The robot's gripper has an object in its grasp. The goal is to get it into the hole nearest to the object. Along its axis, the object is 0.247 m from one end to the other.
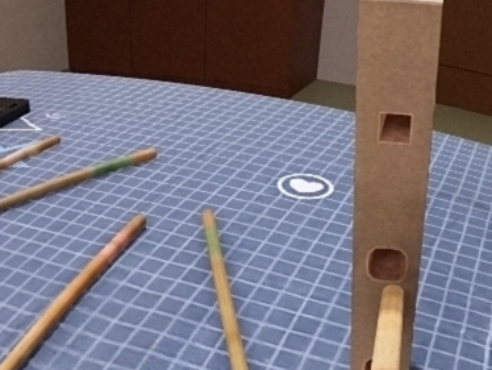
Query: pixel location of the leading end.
(393, 292)
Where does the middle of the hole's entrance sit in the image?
(387, 265)
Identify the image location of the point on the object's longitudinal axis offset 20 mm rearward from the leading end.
(390, 320)
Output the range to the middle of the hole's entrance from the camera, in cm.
20.5 cm
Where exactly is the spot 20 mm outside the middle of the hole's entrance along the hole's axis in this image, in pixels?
(381, 299)
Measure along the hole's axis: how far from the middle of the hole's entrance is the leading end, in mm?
16.2 mm
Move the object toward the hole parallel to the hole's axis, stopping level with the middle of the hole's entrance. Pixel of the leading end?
(396, 265)
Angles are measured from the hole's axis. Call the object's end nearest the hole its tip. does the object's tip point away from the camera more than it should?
yes
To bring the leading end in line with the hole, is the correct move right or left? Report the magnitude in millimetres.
3.3 mm left
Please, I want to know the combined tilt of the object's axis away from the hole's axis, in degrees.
12
